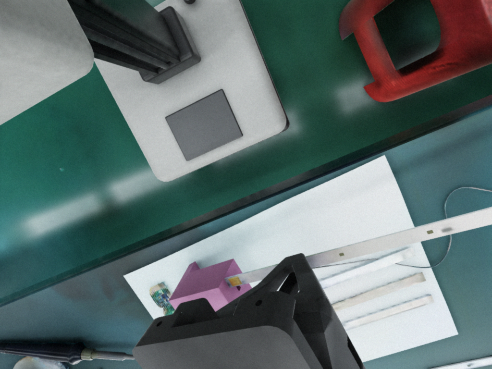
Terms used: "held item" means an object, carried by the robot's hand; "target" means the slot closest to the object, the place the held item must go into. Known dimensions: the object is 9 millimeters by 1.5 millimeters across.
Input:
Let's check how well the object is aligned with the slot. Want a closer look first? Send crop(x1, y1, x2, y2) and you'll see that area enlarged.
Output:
crop(180, 240, 280, 340)
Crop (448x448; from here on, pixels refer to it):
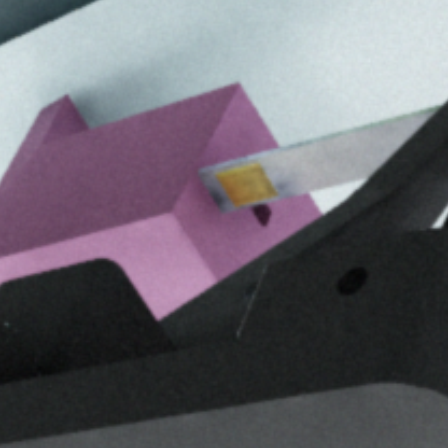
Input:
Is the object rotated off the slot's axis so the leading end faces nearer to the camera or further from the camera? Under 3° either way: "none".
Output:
none
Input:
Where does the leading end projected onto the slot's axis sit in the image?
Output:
(254, 195)
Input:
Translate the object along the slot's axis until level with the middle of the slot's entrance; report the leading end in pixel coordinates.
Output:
(209, 191)
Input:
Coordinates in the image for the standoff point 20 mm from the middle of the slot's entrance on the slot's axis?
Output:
(341, 172)
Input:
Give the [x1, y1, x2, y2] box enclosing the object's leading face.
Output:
[197, 168, 224, 213]
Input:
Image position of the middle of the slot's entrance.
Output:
(252, 196)
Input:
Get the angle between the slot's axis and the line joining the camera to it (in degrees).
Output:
56°
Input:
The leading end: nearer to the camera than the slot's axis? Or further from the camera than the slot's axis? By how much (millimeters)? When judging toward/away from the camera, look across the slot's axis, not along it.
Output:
nearer, 12.9 mm
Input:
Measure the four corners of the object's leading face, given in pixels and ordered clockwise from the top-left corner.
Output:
(200, 168), (224, 208), (222, 213), (197, 173)
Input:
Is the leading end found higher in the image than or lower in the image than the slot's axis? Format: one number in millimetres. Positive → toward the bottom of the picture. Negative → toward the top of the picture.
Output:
-2.7
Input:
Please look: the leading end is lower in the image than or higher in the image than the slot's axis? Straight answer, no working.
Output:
higher
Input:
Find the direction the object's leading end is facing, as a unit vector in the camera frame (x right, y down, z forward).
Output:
[-0.82, 0.37, 0.44]
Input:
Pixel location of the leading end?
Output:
(211, 191)
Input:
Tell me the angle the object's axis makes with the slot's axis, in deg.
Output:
1°
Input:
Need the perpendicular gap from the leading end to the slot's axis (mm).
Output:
13.2 mm
